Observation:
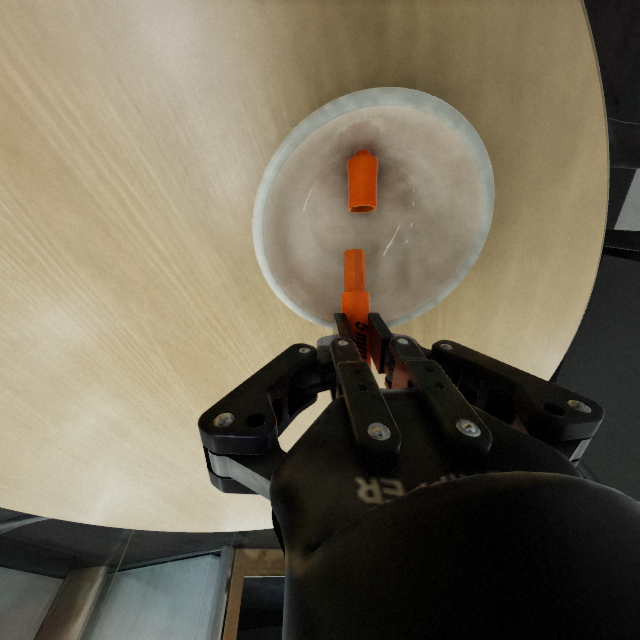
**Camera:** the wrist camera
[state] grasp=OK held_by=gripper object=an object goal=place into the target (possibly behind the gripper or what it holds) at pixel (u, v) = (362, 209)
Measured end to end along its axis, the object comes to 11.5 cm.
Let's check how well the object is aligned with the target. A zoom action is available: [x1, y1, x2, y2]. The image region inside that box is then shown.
[280, 200, 420, 340]
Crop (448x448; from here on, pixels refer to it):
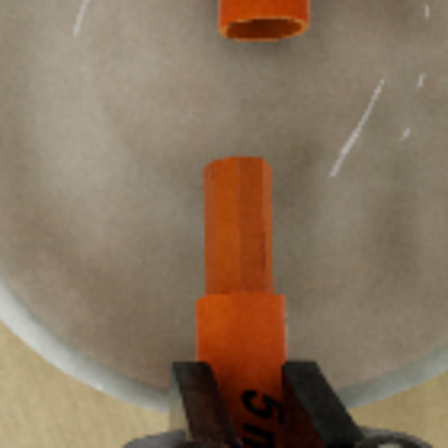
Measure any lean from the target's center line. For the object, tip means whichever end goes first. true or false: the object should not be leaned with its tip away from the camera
true
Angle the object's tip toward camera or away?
toward
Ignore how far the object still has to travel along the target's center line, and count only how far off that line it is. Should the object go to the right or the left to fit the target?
It should go to the right.
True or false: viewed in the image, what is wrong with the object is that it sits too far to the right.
False
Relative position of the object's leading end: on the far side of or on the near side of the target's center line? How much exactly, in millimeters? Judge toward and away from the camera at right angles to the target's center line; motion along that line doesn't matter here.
Can't tell exactly from this view: probably between 5 mm to the near side and 5 mm to the far side. I'd look again from closer, or from another side.
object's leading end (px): (236, 166)
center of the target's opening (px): (263, 29)
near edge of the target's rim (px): (264, 18)
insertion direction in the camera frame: [-0.02, -0.99, -0.12]
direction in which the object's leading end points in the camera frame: [-0.01, -1.00, 0.07]
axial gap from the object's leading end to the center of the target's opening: 26 mm
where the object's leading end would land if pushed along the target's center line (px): (236, 34)
